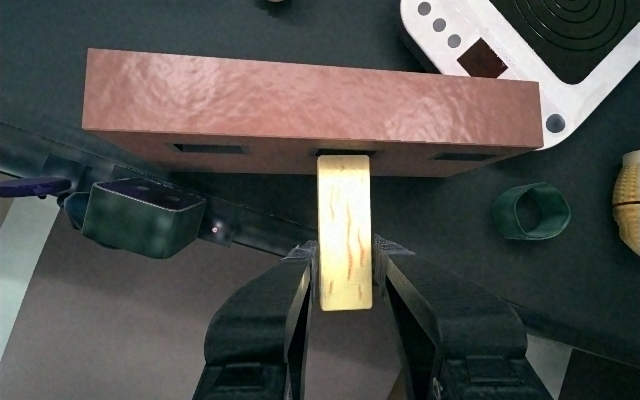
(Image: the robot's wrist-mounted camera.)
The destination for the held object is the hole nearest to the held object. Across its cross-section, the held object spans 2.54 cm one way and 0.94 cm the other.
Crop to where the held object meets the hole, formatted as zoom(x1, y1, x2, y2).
zoom(230, 110, 460, 340)
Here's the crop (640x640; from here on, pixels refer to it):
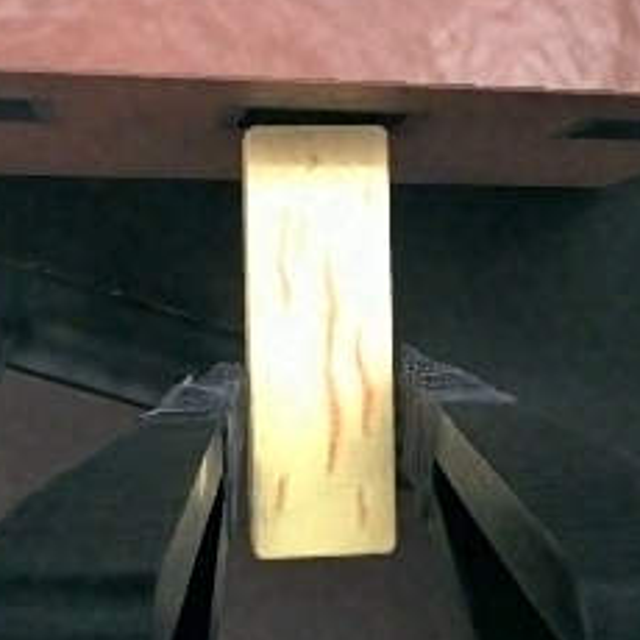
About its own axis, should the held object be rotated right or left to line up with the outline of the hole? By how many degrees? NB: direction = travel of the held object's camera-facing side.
Right, 4 degrees
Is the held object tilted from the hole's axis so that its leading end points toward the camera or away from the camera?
Toward
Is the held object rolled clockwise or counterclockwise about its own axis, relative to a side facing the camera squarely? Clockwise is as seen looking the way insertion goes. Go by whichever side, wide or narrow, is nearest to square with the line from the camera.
Clockwise
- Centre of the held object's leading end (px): (313, 128)
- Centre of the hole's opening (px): (321, 121)
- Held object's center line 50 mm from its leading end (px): (318, 405)
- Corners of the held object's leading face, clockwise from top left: (245, 125), (387, 124), (375, 132), (241, 133)
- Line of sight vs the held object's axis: 81 degrees
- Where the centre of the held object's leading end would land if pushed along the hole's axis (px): (312, 121)
